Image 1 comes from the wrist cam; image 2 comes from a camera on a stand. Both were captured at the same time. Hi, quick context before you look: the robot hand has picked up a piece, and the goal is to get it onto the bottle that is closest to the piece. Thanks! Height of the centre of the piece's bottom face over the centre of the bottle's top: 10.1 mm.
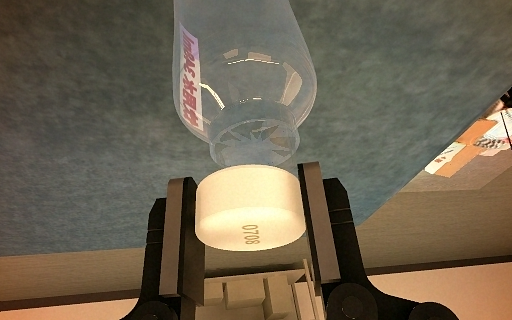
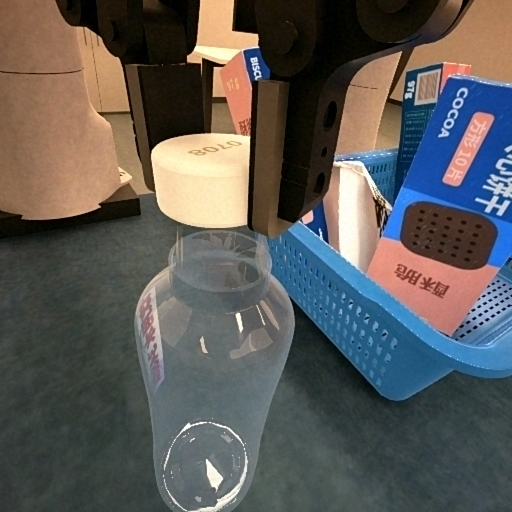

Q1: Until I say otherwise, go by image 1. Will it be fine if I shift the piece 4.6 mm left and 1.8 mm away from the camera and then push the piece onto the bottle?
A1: No. That move goes the wrong way. Tilt the piece's rear end 5.0° right, pivoting on its leading end. Move the piece 4.6 mm right and 1.8 mm away from the camera. Then guide it straight on.
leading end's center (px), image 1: (248, 189)
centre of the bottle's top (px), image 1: (258, 165)
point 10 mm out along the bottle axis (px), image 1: (262, 189)
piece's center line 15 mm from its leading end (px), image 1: (251, 230)
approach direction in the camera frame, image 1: [-0.14, -0.83, 0.54]
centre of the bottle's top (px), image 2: (222, 237)
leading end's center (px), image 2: (218, 201)
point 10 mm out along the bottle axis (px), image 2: (224, 209)
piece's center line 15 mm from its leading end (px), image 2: (216, 153)
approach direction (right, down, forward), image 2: [-0.12, 0.80, 0.58]
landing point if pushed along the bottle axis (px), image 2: (216, 229)
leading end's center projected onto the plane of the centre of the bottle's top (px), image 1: (245, 164)
